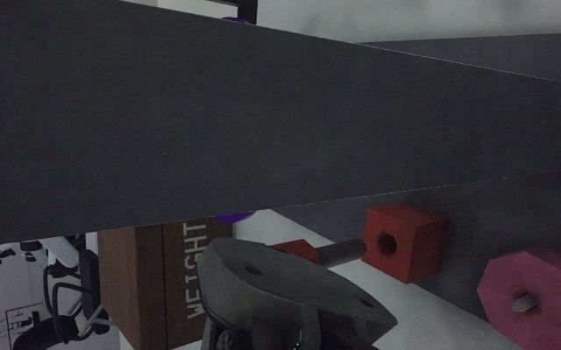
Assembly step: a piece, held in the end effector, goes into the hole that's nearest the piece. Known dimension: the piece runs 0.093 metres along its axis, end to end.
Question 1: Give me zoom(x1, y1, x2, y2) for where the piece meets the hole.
zoom(290, 160, 430, 300)
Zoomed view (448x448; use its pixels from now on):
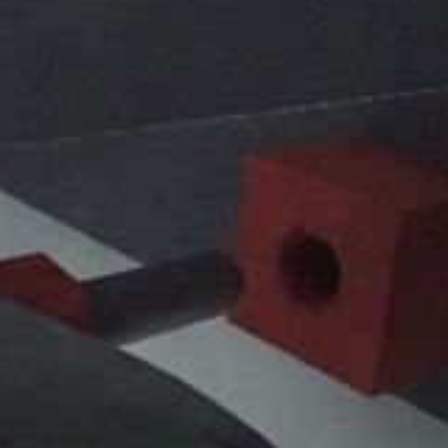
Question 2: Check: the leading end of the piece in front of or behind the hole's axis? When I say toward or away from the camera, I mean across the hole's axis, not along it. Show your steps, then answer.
Leading end at [227, 279], hole at [306, 270]
Gap along the axis ≈ 16.4 mm
Pushed straight in, it lands at [294, 263]
Its miss has a component of 9.2 px away from the viewer
Scale that way ≈ 4.52 px/mm
Offset = 9.2 / 4.52 = 2.0 mm
Answer: Behind
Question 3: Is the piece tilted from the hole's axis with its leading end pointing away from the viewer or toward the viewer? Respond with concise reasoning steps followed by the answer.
If it were straight, the piece would be seen about 45° from end-on
It's seen about 32° from end-on
Its tail end leans 45 - 32 = 13° toward the viewer, so its leading end points away from the viewer
Answer: Away
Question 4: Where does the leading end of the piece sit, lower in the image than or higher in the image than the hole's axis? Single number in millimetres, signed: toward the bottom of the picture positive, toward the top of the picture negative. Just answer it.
-1.6
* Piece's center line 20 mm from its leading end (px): [158, 297]
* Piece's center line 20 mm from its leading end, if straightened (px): [136, 300]
